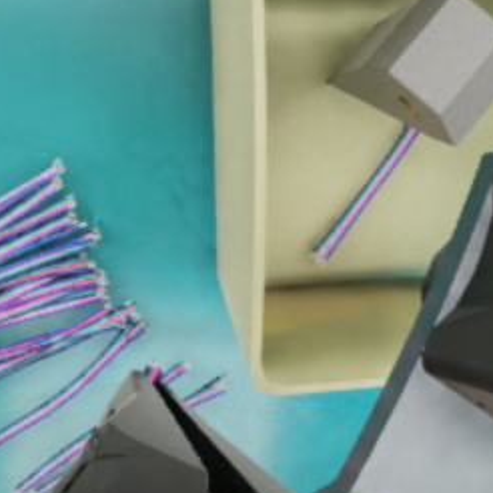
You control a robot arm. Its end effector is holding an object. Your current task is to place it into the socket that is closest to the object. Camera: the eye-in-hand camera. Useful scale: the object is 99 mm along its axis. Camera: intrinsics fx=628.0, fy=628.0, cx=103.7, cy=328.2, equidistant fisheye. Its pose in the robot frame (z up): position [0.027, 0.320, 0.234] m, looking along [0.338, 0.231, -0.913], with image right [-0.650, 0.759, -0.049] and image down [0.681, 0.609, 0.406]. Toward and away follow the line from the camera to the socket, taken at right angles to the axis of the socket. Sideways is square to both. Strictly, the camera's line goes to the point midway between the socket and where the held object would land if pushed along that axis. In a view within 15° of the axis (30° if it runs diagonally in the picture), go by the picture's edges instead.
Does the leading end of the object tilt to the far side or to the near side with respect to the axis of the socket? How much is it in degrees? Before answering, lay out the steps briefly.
Leading end at (159, 362)
10 mm back along its center line: (140, 392)
If it were straight, that would be at (136, 387)
The difference has a component of 1.7 px to the near side
At about 1.37 px/mm, that's 1.7 / 1.37 = 1.2 mm
Its tail end leans asin(1.2 / 10) = 7° that way, so its leading end points to the far side
Answer: Far side, 7°
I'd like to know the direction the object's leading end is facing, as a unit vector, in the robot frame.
[-0.97, -0.18, -0.18]
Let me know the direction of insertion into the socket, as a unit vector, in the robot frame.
[-1.00, -0.05, 0.00]
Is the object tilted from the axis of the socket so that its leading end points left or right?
Left
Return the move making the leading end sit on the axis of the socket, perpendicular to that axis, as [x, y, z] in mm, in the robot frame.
[-0.2, 3.1, 4.1]
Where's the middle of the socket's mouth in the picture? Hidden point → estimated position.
(409, 106)
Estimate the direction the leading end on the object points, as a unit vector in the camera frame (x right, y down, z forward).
[0.50, -0.84, -0.21]
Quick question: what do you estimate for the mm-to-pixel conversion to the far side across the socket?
0.9
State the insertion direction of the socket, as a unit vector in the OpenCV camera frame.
[0.61, -0.71, -0.35]
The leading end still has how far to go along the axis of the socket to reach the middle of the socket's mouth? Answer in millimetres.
94.6 mm
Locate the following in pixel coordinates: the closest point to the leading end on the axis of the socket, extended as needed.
(168, 375)
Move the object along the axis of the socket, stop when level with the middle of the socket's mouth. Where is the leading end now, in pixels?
(394, 96)
